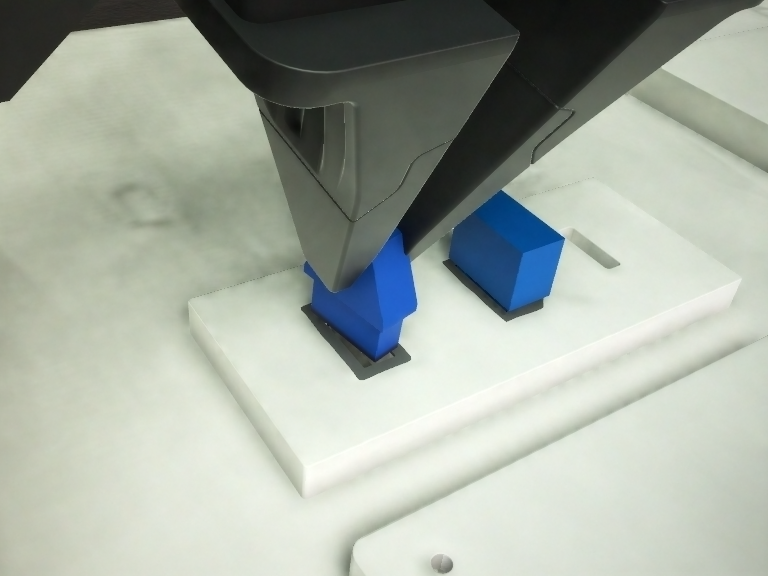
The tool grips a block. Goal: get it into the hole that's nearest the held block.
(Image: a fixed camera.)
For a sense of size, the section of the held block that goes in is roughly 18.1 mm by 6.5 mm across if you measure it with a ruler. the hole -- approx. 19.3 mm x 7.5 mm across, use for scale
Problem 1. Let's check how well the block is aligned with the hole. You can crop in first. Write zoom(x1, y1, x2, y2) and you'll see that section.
zoom(280, 240, 430, 390)
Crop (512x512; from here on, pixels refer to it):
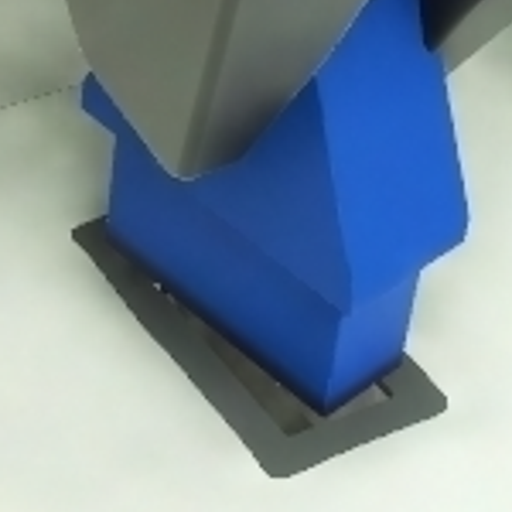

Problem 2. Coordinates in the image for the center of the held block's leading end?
[251, 302]

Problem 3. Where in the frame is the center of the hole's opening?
[253, 315]

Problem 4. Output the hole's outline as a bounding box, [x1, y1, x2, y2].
[115, 203, 398, 439]

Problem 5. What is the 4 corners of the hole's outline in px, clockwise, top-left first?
[115, 238], [223, 203], [398, 396], [286, 439]

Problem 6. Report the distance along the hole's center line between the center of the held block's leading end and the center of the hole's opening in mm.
1.2 mm

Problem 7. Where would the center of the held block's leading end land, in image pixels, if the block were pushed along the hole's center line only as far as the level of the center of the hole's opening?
[249, 317]

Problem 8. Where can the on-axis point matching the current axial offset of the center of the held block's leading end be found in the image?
[254, 300]

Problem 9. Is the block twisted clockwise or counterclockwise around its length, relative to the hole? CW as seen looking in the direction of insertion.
counterclockwise

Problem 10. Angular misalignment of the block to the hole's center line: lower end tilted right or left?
left

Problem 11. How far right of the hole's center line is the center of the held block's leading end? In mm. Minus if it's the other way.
-0.2

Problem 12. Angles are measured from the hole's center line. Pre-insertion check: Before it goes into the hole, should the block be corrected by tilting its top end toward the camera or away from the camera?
Its top end should be tilted 4.0° away from the camera.

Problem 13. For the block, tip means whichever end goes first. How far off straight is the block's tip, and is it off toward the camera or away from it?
4.0°, away from the camera
